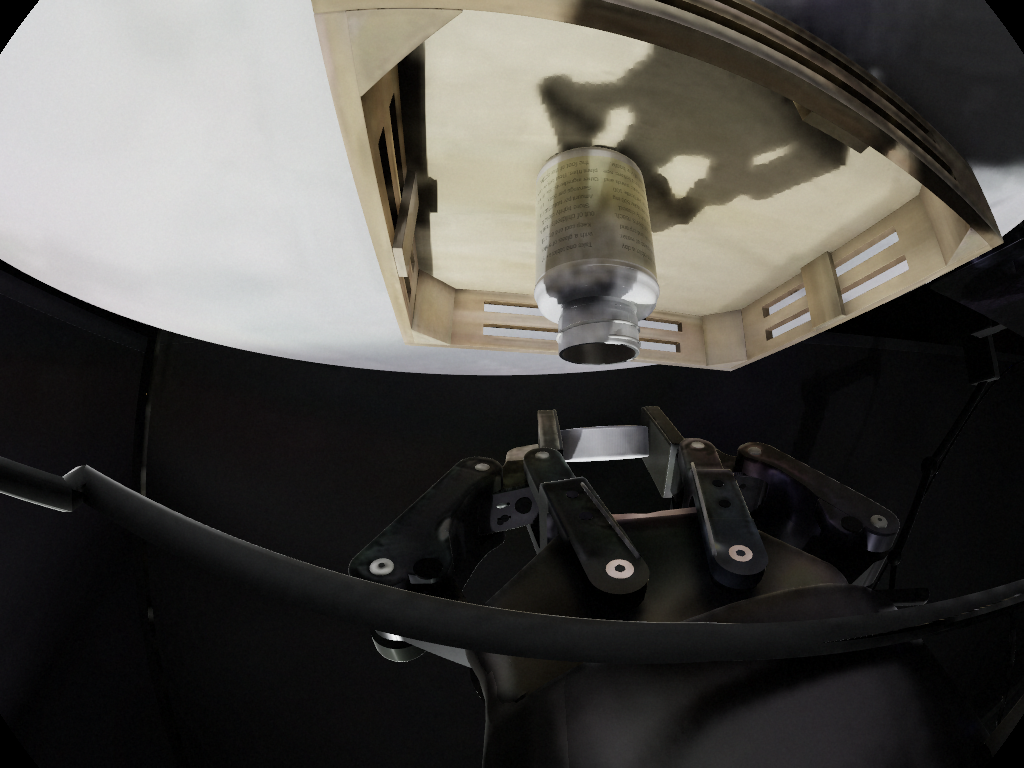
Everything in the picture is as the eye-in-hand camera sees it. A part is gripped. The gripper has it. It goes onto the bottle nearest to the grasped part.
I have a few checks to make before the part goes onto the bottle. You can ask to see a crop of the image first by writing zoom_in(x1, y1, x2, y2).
zoom_in(460, 270, 680, 490)
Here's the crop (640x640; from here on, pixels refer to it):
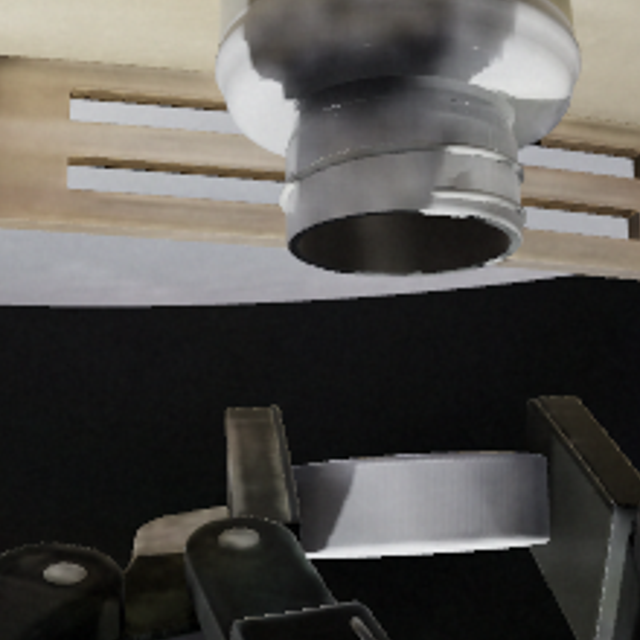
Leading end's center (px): [406, 469]
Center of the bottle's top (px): [404, 246]
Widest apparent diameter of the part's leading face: 286 px
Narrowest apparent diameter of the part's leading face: 27 px
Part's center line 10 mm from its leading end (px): [410, 541]
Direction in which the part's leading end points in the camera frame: [-0.03, -0.98, 0.21]
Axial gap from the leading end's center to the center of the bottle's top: 33 mm
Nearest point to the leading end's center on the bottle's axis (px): [407, 471]
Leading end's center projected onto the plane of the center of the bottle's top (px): [403, 242]
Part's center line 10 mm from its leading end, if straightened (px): [406, 541]
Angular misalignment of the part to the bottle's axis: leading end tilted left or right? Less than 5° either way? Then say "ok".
ok
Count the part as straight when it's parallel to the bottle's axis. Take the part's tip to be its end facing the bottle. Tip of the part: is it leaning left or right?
Left.
